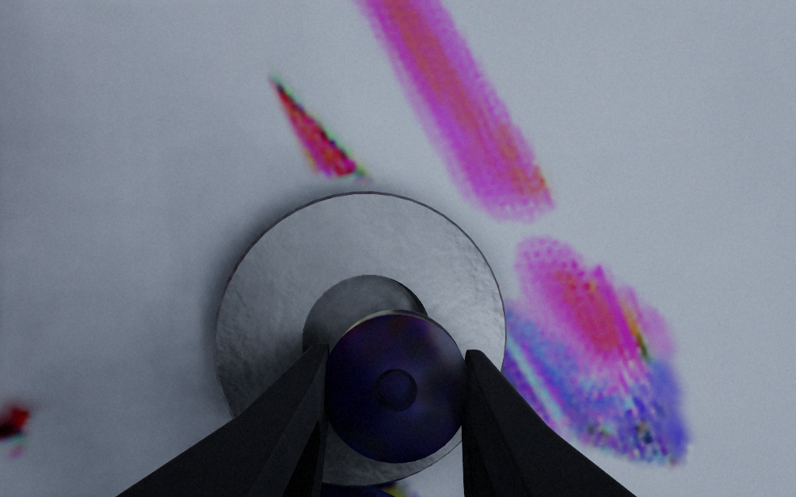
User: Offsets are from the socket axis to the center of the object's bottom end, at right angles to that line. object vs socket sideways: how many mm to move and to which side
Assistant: 4.5 mm, left
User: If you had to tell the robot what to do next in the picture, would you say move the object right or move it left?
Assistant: I'd say move it left.
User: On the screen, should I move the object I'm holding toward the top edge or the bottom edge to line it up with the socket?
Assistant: top
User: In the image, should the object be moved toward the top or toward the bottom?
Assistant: Top
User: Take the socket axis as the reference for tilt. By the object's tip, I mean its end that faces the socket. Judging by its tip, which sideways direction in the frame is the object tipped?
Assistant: Right
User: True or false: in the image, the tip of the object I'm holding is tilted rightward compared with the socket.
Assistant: True
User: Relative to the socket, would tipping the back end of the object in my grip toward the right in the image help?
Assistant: Yes
